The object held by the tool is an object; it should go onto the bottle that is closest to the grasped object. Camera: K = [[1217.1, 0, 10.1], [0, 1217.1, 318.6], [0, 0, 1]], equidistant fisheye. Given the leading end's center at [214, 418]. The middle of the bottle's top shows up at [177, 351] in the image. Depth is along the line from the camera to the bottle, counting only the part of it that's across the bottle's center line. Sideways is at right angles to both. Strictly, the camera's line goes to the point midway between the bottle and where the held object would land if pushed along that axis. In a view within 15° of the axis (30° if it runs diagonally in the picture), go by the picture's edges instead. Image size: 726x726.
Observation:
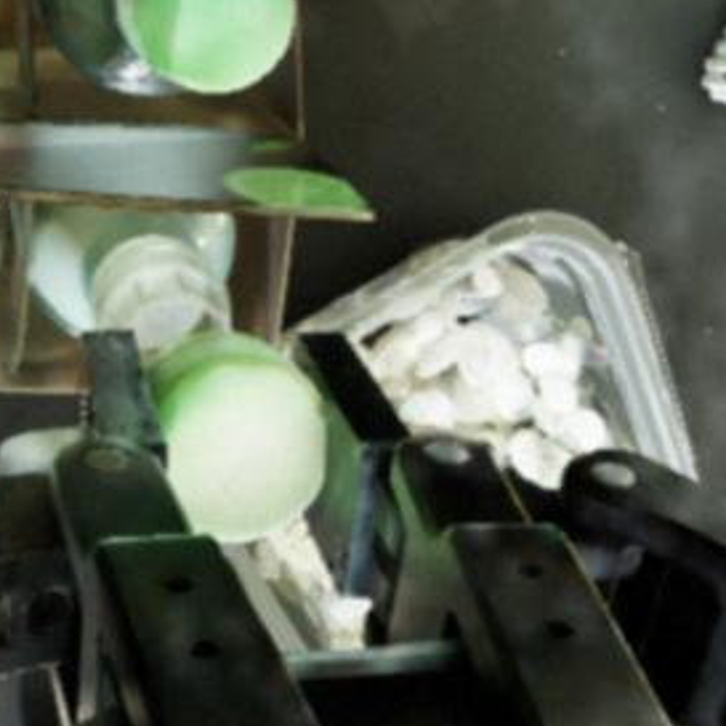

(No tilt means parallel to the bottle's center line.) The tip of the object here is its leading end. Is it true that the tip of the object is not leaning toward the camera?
Yes

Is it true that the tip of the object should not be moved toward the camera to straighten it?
No

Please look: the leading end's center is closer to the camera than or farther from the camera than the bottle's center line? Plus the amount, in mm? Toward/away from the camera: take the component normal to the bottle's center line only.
closer, 3.0 mm

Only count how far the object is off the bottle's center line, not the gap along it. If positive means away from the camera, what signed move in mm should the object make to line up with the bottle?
+3.0 mm
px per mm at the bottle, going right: 6.0
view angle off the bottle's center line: 23.1 degrees
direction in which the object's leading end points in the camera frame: [-0.02, -0.15, 0.99]
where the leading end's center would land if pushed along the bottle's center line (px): [174, 333]
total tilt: 10.6 degrees
